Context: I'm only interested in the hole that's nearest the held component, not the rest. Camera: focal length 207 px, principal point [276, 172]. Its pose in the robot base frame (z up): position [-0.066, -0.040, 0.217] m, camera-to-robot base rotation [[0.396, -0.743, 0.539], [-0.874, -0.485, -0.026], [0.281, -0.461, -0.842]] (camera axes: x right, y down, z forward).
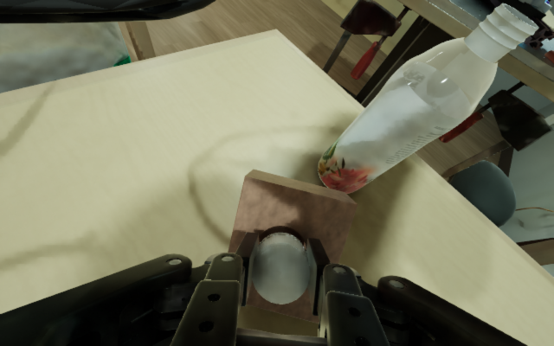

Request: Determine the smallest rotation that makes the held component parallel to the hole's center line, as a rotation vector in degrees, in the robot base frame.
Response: [5, -16, 4]
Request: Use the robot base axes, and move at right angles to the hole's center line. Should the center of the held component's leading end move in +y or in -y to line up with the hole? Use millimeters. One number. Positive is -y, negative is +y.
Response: 0
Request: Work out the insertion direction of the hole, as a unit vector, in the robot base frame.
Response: [0.67, 0.00, -0.74]
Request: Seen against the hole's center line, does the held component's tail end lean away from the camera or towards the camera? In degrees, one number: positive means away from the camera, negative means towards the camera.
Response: -17
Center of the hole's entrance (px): [280, 249]
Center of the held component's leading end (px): [280, 259]
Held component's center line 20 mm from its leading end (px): [280, 270]
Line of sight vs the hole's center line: 29°
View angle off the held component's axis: 15°
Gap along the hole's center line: 12 mm
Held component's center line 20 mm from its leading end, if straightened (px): [279, 282]
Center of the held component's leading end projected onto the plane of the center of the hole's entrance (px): [281, 249]
